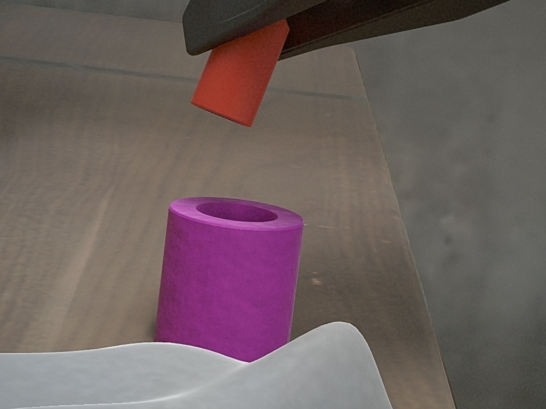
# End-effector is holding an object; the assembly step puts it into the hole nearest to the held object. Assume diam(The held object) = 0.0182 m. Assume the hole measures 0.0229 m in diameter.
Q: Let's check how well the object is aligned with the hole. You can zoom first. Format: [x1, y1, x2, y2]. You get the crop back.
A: [20, 0, 340, 320]
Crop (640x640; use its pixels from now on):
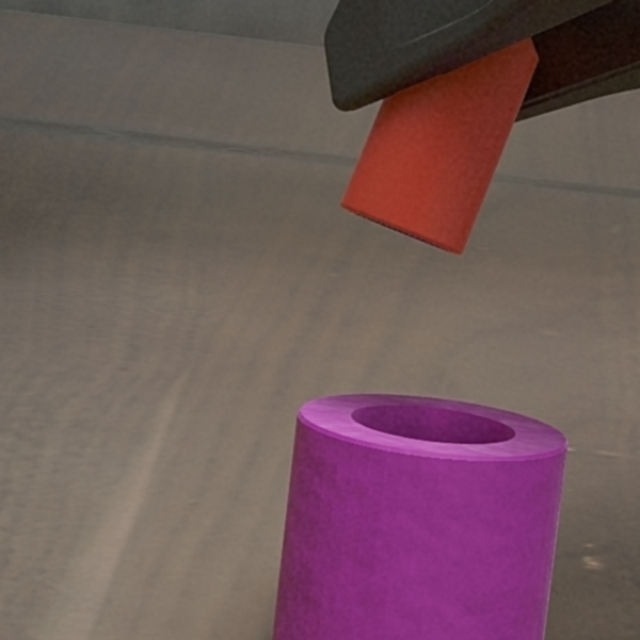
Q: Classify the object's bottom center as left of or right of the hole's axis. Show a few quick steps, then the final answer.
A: Bottom at (400, 231), hole at (433, 424)
Gap along the axis ≈ 25.8 mm
Pushed straight in, it lands at (378, 414)
Its miss has a component of 55.2 px left
Scale that way ≈ 7.26 px/mm
Offset = 55.2 / 7.26 = 7.6 mm
Final answer: left
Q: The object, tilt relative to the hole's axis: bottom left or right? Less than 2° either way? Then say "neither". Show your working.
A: Bottom at (400, 231)
20 mm back along its center line: (454, 96)
If it were straight, that would be at (416, 87)
The difference has a component of 38.8 px right
At about 7.34 px/mm, that's 38.8 / 7.34 = 5.3 mm
Its top leans asin(5.3 / 20) = 15° that way, so its bottom points left
Final answer: left
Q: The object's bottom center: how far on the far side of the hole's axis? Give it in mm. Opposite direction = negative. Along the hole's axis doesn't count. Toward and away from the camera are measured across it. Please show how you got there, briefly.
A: Bottom at (400, 231), hole at (433, 424)
Gap along the axis ≈ 25.8 mm
Pushed straight in, it lands at (378, 414)
Its miss has a component of 3.2 px away from the camera
Scale that way ≈ 1.48 px/mm
Offset = 3.2 / 1.48 = 2.2 mm
Final answer: 2.2
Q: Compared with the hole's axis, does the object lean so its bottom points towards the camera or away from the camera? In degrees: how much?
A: 10° towards
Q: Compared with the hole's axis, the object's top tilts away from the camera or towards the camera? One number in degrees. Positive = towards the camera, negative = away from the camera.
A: -10
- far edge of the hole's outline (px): (434, 407)
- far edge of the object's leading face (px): (397, 231)
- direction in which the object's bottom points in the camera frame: [-0.38, 0.93, 0.02]
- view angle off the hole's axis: 78°
